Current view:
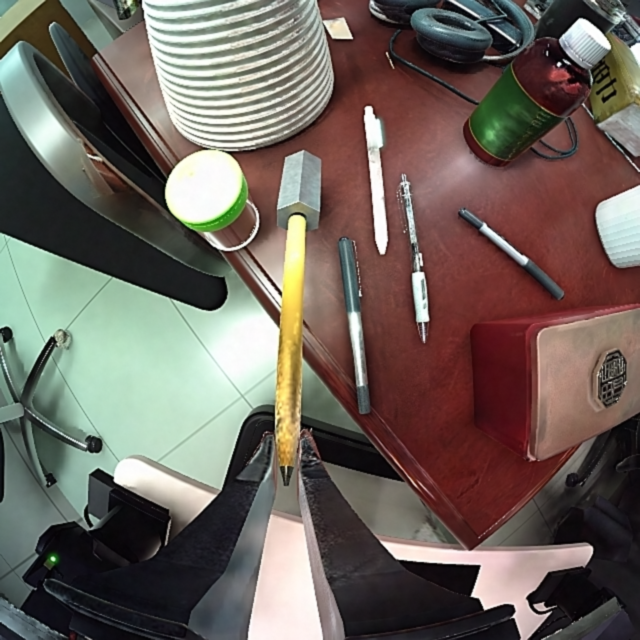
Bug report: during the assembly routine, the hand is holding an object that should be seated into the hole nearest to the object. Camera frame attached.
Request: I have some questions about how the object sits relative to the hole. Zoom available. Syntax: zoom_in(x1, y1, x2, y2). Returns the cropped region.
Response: zoom_in(250, 190, 350, 290)
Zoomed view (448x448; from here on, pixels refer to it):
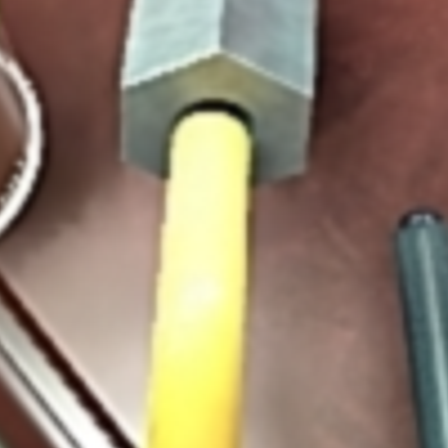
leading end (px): [211, 142]
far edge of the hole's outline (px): [212, 160]
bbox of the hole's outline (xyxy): [171, 99, 258, 160]
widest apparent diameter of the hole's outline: 87 px
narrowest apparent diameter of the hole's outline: 61 px
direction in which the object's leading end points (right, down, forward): [-0.01, -0.81, 0.58]
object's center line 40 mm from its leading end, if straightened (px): [189, 406]
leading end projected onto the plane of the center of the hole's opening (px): [212, 127]

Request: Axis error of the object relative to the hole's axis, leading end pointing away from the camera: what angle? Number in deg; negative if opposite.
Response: 9

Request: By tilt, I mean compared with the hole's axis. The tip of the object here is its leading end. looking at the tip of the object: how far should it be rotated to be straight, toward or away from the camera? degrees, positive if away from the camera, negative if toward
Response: -9°
